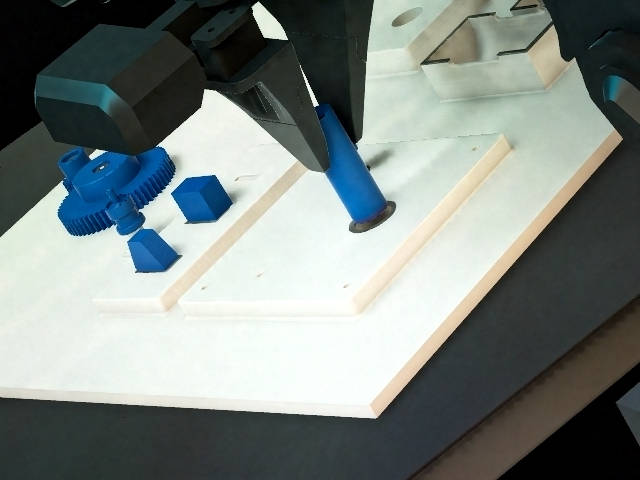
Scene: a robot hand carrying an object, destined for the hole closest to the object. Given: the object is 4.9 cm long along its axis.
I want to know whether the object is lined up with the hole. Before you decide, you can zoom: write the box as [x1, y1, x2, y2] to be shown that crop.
[290, 100, 460, 270]
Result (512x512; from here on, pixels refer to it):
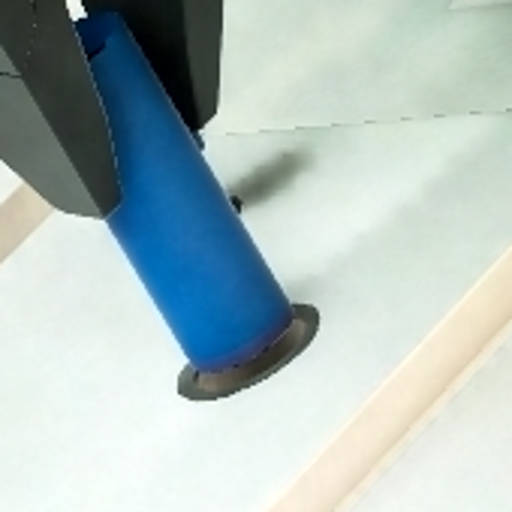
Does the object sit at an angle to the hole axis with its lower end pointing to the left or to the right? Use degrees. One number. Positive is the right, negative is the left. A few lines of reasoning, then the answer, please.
Lower end at [243, 339]
30 mm back along its center line: [138, 161]
If it were straight, that would be at [139, 161]
The difference has a component of 0.7 px to the left
At about 7.47 px/mm, that's 0.7 / 7.47 = 0.1 mm
Its back end leans asin(0.1 / 30) = 0° that way
Answer: 0
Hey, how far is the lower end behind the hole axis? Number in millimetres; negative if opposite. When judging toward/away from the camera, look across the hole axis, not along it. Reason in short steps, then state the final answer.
Lower end at [243, 339], hole at [249, 352]
Gap along the axis ≈ 0.2 mm
Pushed straight in, it lands at [244, 340]
Its miss has a component of 12.1 px away from the viewer
Scale that way ≈ 2.85 px/mm
Offset = 12.1 / 2.85 = 4.2 mm
Answer: 4.2
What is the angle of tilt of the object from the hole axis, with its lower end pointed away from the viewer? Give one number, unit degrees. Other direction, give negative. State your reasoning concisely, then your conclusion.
If it were straight, the object would be seen about 67° from end-on
It's seen about 67° from end-on
Its back end leans 67 - 67 = 0°
Answer: 0
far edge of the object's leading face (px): [232, 320]
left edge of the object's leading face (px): [193, 369]
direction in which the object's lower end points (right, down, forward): [0.48, 0.79, 0.38]
